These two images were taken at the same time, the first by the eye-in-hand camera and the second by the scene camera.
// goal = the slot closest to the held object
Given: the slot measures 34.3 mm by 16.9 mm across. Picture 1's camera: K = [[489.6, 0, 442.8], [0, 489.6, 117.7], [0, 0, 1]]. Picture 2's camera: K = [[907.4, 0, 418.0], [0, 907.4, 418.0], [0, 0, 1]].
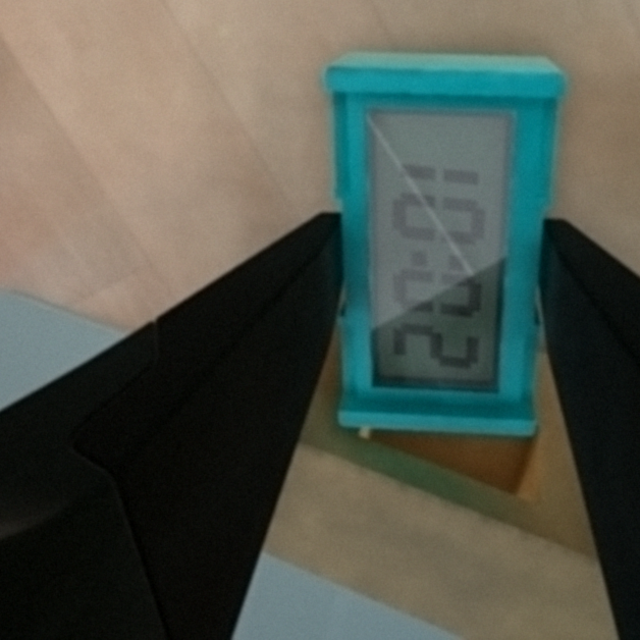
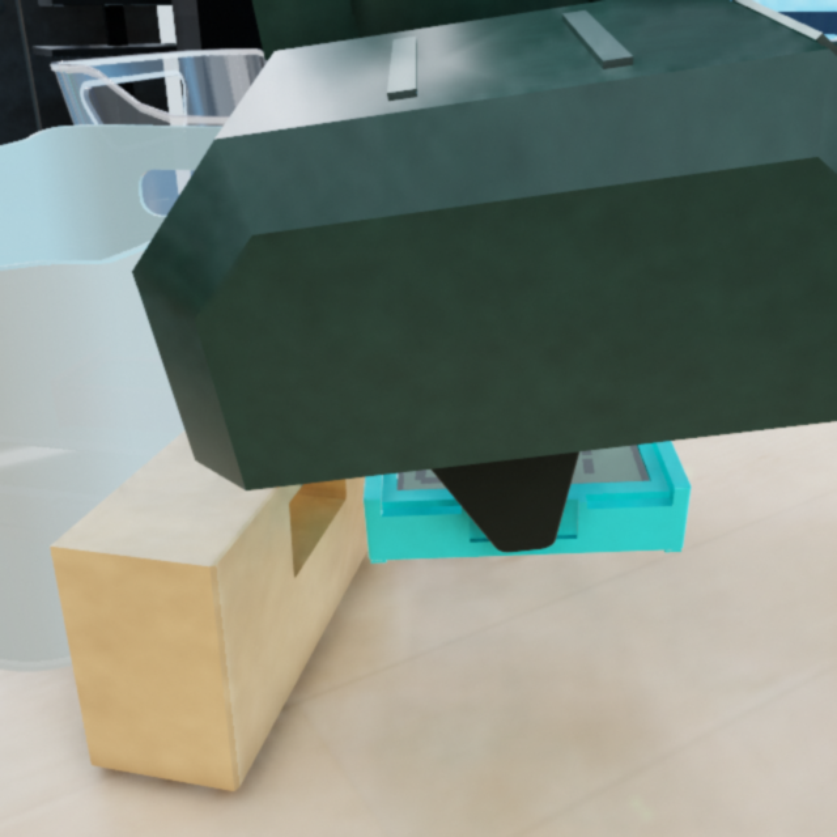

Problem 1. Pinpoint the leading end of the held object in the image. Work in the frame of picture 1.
[438, 393]
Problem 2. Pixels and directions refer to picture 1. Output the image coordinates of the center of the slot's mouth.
[455, 430]
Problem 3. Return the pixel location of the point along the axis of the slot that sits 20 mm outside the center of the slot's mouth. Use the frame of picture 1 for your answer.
[482, 347]
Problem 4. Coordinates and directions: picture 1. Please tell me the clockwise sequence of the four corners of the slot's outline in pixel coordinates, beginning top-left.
[385, 369], [540, 426], [541, 505], [358, 434]
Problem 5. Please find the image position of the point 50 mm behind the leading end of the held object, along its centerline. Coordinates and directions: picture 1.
[444, 138]
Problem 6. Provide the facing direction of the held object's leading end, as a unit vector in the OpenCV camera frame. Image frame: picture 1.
[-0.02, 0.96, 0.27]
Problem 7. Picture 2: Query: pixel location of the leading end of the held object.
[369, 482]
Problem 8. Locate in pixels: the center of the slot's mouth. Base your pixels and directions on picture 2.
[320, 500]
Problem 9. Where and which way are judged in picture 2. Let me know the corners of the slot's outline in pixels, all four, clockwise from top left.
[343, 431], [346, 498], [294, 579], [288, 503]
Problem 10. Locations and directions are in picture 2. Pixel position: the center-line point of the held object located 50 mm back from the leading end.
[608, 473]
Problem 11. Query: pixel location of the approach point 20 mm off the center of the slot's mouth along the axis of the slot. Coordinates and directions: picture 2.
[414, 510]
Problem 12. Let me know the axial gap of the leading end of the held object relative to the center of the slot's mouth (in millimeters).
9.2 mm
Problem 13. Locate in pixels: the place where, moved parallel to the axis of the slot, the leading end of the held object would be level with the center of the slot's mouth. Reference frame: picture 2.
[327, 478]
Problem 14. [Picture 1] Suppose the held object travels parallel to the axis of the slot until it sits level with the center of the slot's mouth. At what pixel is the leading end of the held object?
[427, 431]
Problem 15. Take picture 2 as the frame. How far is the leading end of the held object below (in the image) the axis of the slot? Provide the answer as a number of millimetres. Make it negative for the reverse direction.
-4.8
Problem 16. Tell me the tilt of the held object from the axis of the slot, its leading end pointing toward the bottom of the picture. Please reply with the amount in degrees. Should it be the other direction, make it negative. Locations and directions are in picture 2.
8
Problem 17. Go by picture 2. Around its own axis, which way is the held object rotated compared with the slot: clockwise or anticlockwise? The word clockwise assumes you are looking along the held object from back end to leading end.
anticlockwise
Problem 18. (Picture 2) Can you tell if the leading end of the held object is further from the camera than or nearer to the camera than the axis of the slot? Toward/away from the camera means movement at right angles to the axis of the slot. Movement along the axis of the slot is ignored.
further
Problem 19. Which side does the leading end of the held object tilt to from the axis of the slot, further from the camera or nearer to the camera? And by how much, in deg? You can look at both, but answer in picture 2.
nearer, 10°
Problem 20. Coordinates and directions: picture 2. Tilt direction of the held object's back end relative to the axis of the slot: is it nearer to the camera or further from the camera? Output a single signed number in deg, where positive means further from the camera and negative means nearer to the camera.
10
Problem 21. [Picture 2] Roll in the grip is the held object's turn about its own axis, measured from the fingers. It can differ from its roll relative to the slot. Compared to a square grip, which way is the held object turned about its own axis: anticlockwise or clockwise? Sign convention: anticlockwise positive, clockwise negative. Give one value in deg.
-1
